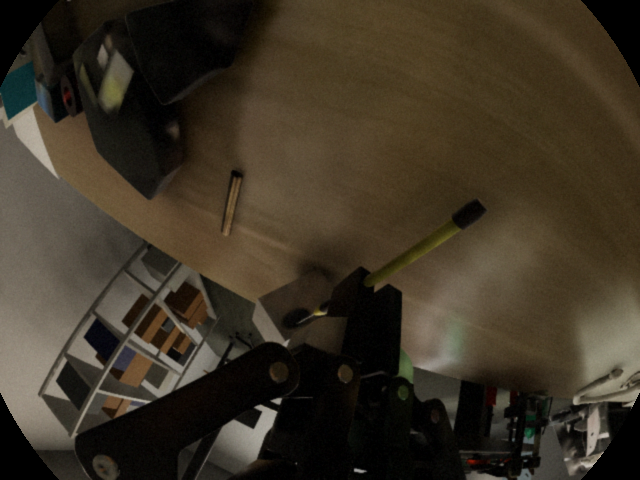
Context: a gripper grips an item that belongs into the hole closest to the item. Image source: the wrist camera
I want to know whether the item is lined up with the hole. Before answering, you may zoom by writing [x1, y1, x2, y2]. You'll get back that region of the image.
[230, 290, 330, 390]
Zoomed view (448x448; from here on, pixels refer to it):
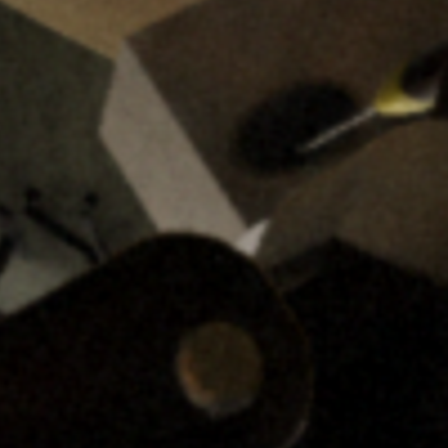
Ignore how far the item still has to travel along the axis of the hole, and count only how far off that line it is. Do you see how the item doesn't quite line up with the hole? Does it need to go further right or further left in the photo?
It needs to go further right.
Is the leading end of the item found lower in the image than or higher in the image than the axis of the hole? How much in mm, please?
6 mm lower
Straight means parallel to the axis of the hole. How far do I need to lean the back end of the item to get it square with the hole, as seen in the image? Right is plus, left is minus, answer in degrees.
-12°
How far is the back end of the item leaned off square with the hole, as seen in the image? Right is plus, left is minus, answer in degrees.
12°
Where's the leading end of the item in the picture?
[293, 152]
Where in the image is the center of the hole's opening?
[298, 127]
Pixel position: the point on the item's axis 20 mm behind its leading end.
[368, 111]
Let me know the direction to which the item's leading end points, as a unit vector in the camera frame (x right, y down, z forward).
[-0.51, 0.51, 0.69]
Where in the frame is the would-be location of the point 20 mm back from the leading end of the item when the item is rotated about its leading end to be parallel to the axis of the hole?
[333, 102]
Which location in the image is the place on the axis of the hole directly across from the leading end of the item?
[309, 112]
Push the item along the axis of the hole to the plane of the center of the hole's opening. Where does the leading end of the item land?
[282, 165]
